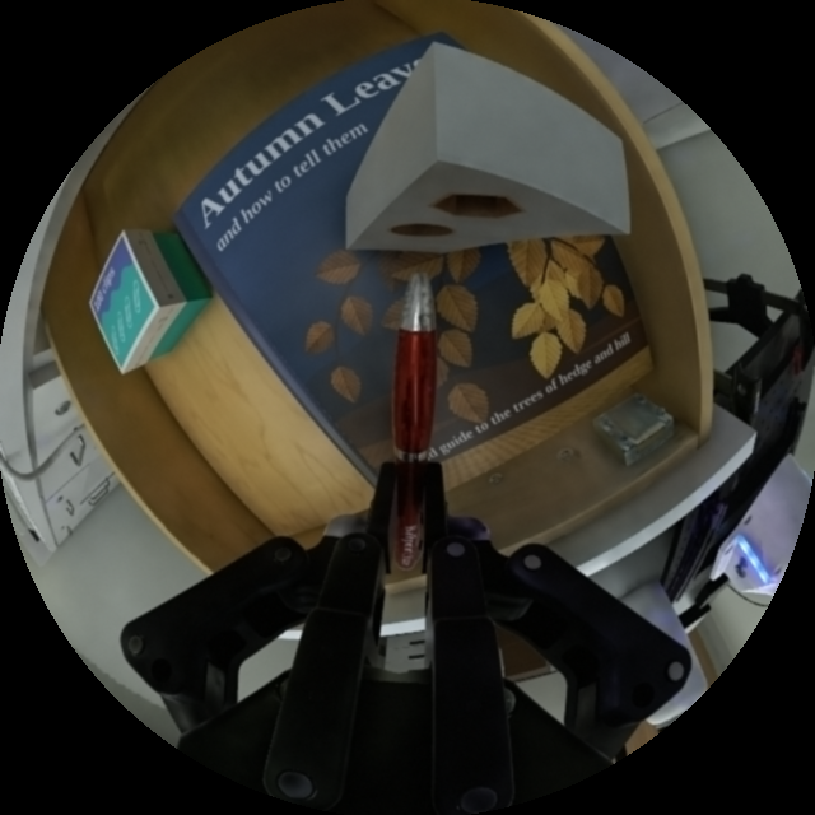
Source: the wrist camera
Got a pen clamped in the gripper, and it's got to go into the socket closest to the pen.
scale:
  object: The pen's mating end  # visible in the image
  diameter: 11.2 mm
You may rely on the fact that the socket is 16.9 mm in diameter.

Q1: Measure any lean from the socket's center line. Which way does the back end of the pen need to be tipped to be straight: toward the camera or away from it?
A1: The back end needs to be tipped toward the camera.

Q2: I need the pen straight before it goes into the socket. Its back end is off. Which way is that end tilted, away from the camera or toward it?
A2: Away from the camera.

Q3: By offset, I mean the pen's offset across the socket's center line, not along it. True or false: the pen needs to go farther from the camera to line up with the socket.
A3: True

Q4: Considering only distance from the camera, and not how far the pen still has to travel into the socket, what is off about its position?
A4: It is too close to the camera

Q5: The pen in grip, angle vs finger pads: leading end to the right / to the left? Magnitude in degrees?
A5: 2° right

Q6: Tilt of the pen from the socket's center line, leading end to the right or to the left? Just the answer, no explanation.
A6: Right

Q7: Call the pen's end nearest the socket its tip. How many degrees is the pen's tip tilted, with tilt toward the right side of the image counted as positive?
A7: 2°
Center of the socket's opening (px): (421, 230)
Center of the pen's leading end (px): (419, 272)
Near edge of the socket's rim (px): (421, 224)
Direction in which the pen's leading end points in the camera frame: [0.03, -0.88, -0.48]
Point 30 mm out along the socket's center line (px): (420, 335)
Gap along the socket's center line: 12.3 mm
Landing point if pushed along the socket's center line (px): (420, 227)
